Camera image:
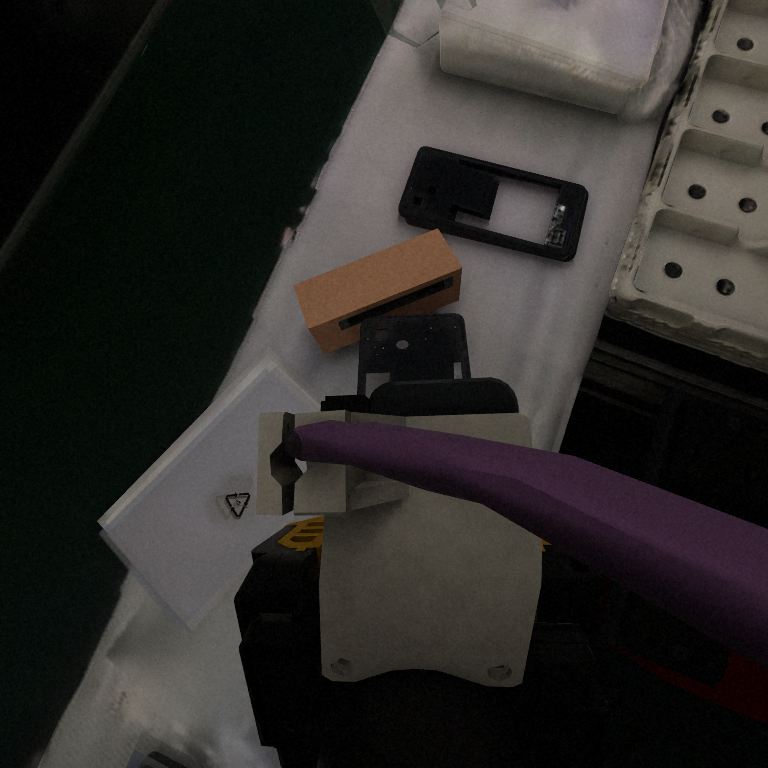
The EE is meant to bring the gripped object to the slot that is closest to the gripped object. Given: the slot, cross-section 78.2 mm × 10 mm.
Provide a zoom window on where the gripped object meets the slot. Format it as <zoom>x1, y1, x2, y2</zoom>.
<zoom>280, 210, 490, 420</zoom>
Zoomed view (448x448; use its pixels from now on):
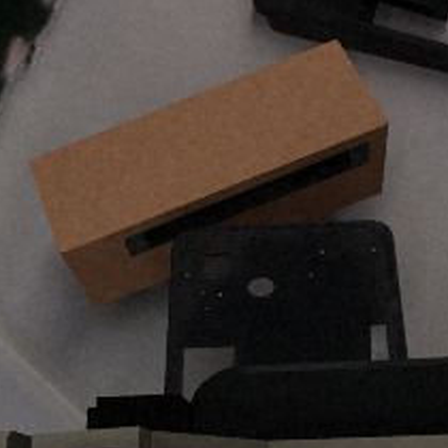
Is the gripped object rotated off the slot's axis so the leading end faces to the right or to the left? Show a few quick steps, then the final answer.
Leading end at (280,228)
30 mm back along its center line: (283,301)
If it were straight, that would be at (315,297)
The difference has a component of 31.0 px to the left
At about 3.08 px/mm, that's 31.0 / 3.08 = 10.1 mm
Its rear end leans asin(10.1 / 30) = 20° that way, so its leading end points to the right
Answer: Right
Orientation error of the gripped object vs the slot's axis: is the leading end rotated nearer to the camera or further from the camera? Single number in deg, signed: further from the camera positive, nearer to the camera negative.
8
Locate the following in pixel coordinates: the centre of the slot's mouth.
(248,200)
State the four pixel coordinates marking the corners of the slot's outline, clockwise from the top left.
(142,233), (351,149), (350,168), (148,248)
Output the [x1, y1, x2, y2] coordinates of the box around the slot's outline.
[142, 149, 351, 248]
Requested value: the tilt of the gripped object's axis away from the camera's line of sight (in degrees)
52
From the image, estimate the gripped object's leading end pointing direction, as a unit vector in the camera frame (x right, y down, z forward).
[0.01, -0.89, 0.46]
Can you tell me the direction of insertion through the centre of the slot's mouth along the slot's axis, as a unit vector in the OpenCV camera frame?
[-0.35, -0.84, 0.42]
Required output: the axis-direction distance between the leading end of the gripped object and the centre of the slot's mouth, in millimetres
15.8
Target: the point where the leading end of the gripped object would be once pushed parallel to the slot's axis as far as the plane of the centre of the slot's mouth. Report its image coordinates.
(263,194)
